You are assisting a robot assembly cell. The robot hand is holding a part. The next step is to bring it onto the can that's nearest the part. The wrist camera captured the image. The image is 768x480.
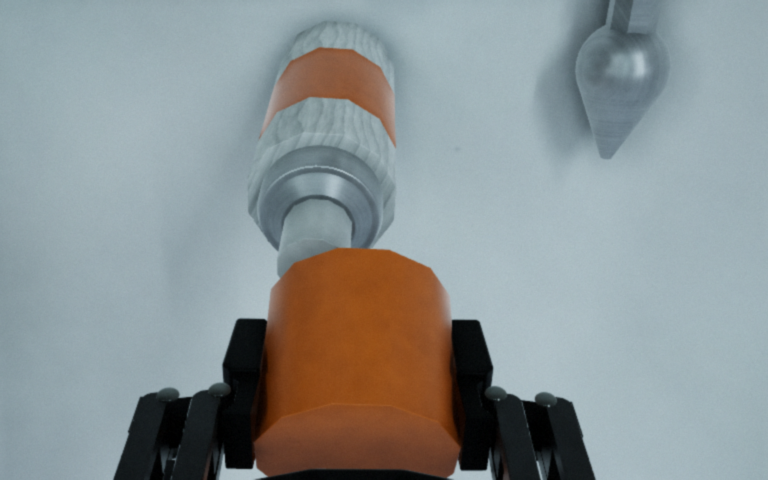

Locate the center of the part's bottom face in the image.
x=359, y=306
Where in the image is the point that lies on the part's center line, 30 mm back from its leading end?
x=357, y=416
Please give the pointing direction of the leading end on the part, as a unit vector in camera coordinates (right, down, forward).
[0.00, -0.74, 0.68]
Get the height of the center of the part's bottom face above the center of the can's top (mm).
12.3 mm
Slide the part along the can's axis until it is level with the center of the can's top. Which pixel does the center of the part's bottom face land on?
x=361, y=276
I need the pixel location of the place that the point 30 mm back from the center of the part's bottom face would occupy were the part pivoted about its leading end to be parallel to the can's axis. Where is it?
x=356, y=394
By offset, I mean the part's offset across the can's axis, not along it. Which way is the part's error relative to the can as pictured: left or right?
Right
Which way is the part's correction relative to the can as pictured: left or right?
Left
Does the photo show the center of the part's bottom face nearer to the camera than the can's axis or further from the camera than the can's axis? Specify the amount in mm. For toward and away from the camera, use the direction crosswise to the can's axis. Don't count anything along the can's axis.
Further, 1.0 mm
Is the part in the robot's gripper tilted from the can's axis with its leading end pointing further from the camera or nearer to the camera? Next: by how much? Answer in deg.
Nearer, 14°
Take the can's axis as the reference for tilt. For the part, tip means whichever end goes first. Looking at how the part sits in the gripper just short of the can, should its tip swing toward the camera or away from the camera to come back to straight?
Its tip should swing 14° away from the camera.
